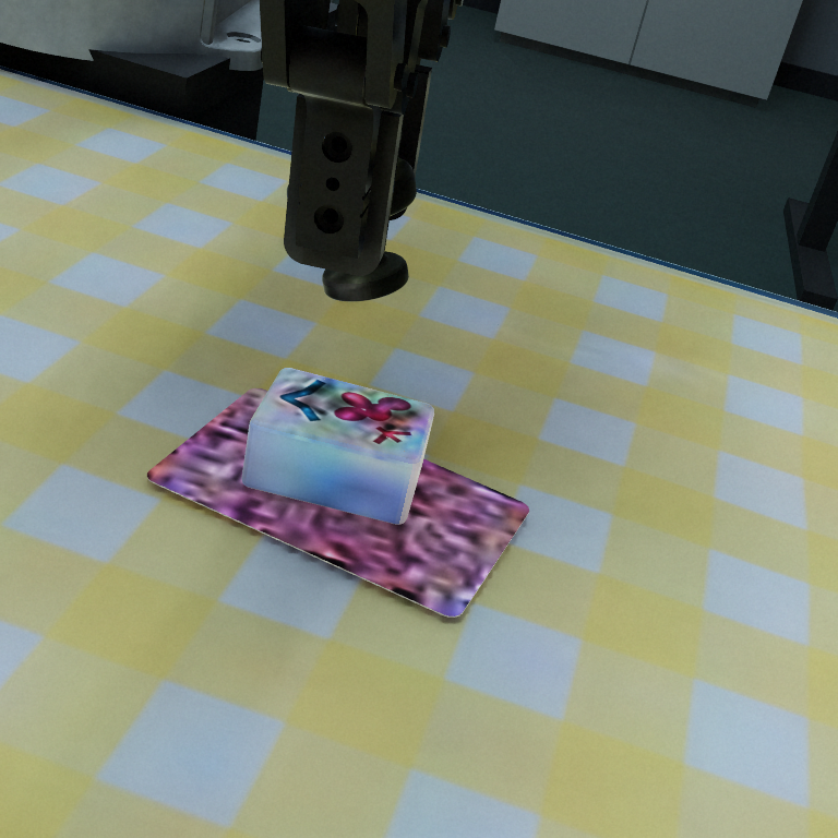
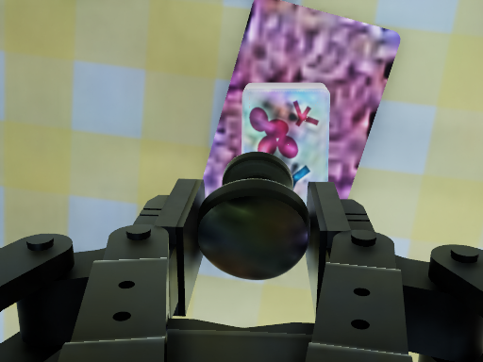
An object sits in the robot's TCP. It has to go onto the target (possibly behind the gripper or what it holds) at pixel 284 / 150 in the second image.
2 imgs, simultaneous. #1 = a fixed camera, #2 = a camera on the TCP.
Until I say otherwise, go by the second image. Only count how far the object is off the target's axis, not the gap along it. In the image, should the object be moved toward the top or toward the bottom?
Top
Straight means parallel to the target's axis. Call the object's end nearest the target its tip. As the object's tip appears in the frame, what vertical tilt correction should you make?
Tip tilted down
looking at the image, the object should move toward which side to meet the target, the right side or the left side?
the right side
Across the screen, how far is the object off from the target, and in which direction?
8.3 mm to the left
